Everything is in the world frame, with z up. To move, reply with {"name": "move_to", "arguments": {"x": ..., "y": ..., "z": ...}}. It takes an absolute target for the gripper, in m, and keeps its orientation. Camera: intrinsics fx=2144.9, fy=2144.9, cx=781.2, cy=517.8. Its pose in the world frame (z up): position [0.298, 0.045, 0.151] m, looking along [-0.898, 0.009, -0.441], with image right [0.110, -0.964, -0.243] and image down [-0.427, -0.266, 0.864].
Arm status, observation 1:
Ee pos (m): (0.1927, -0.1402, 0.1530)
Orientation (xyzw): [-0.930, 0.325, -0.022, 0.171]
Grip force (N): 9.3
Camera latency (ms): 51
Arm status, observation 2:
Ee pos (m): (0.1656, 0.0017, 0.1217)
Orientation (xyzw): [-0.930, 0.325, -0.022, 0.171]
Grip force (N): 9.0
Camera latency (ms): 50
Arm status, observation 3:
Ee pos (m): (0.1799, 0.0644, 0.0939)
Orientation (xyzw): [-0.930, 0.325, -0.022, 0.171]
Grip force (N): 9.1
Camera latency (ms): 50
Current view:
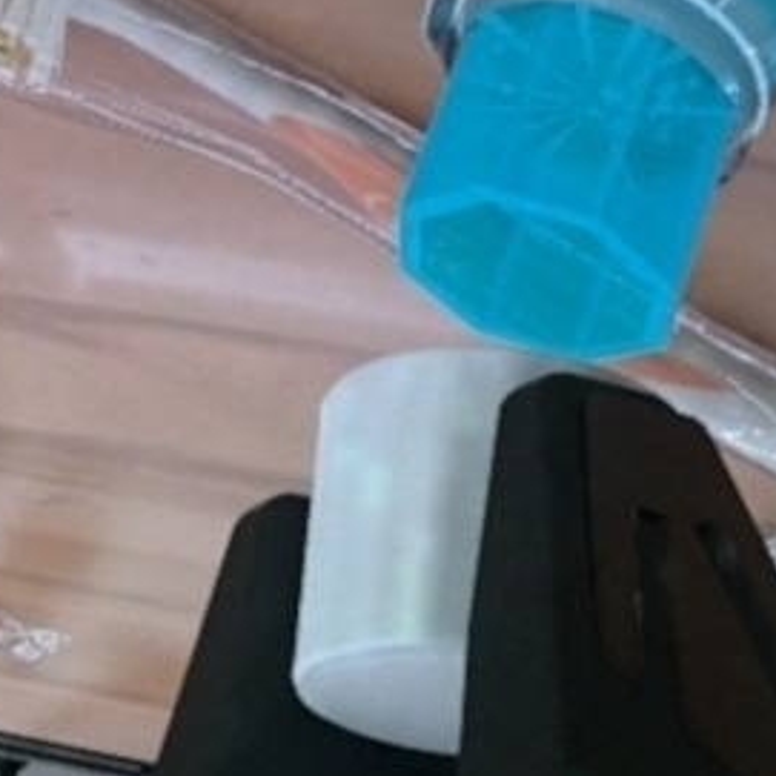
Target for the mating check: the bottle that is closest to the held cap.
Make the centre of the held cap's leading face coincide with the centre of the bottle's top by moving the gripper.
{"name": "move_to", "arguments": {"x": 0.1895, "y": 0.0645, "z": 0.0887}}
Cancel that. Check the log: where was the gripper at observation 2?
(0.1656, 0.0017, 0.1217)
